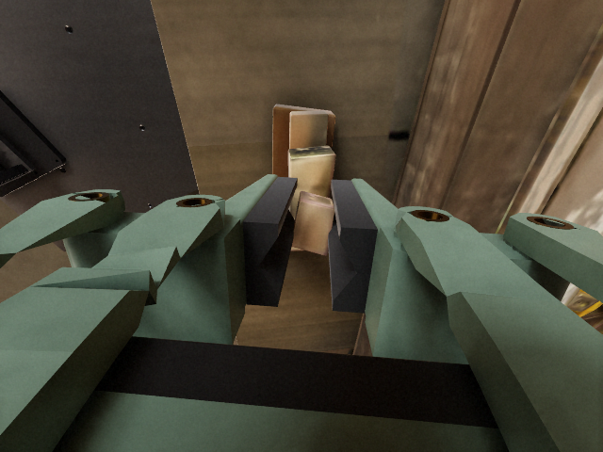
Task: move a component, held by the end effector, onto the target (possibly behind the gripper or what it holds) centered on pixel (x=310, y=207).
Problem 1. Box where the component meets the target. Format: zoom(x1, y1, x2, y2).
zoom(210, 100, 400, 290)
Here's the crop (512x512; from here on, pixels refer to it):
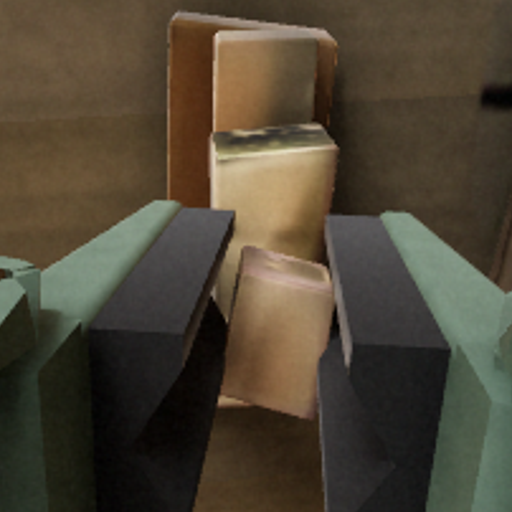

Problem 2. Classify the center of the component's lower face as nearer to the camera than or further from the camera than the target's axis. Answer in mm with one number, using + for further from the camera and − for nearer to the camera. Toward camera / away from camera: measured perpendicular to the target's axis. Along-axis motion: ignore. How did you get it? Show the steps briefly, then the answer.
Leading end at (278, 316), target at (271, 290)
Gap along the axis ≈ 8.7 mm
Pushed straight on, it lands at (270, 290)
Its miss has a component of 0.4 px nearer to the camera
Scale that way ≈ 5.36 px/mm
Offset = 0.4 / 5.36 = 0.1 mm
Final answer: -0.1

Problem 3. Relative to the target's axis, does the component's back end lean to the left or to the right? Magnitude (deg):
left, 7°

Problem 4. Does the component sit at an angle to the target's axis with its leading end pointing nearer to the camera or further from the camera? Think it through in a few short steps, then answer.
Leading end at (278, 316)
10 mm back along its center line: (276, 342)
If it were straight, that would be at (288, 350)
The difference has a component of 10.5 px nearer to the camera
At about 5.94 px/mm, that's 10.5 / 5.94 = 1.8 mm
Its back end leans asin(1.8 / 10) = 10° that way, so its leading end points further from the camera
Final answer: further

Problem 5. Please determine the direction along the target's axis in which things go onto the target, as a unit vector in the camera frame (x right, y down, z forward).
[-0.10, -0.52, 0.85]

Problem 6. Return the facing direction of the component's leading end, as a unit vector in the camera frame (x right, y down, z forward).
[0.07, -0.40, 0.92]

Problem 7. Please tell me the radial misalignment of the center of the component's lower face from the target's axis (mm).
0.1 mm
